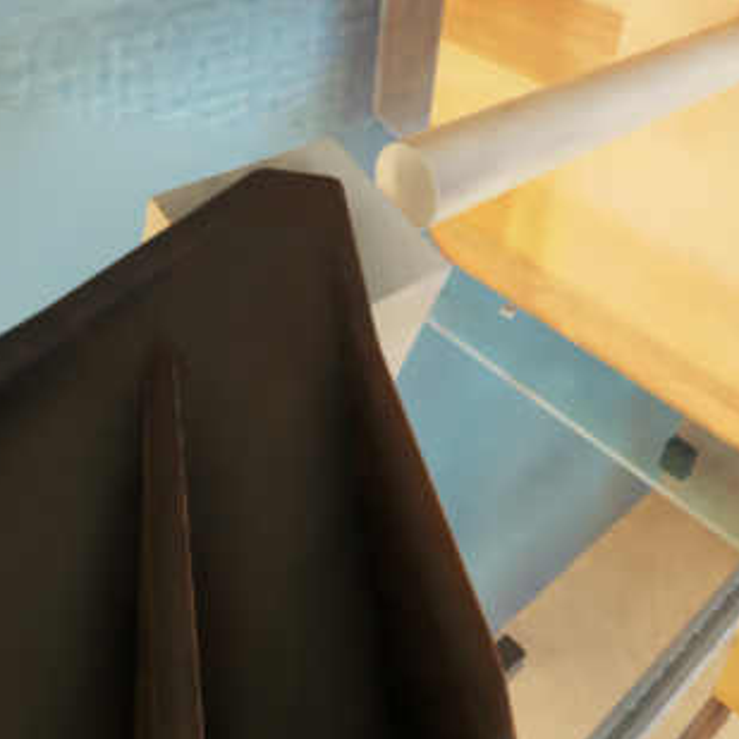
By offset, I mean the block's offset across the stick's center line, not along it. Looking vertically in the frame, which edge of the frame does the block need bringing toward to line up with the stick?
The top edge

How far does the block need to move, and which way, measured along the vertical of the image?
8.1 mm toward the top

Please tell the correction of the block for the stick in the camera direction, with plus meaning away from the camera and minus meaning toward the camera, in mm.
+2.0 mm

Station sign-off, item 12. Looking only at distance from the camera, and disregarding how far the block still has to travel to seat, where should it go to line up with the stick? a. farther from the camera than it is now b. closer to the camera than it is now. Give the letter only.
a
